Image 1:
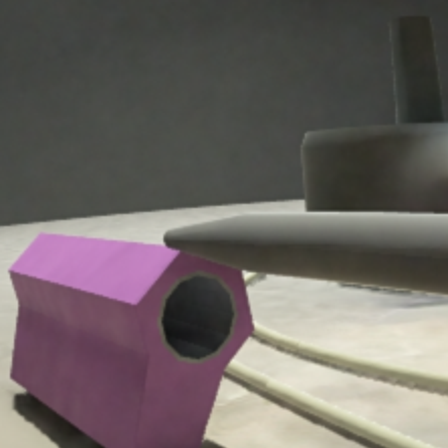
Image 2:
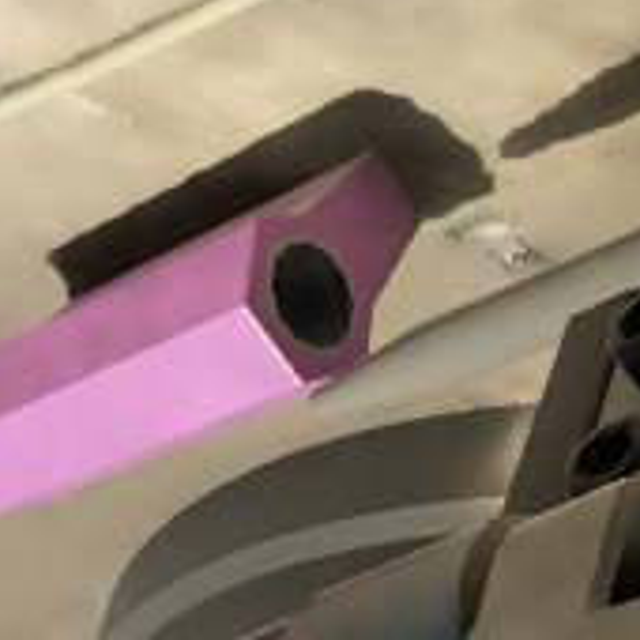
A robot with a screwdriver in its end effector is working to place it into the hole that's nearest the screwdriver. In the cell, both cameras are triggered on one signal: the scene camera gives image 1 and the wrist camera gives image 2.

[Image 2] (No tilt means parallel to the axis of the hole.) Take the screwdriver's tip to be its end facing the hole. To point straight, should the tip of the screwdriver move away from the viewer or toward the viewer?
toward

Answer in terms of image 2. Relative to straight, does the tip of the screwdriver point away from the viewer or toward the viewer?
away

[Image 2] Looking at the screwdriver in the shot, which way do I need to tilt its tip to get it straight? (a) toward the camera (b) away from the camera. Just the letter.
a

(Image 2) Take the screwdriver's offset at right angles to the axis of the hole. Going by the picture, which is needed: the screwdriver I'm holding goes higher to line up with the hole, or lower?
higher

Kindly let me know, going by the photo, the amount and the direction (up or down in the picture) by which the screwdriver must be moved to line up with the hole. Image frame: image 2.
Up, 9.1 mm

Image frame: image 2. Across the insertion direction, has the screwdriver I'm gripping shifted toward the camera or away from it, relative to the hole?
It has shifted toward the camera.
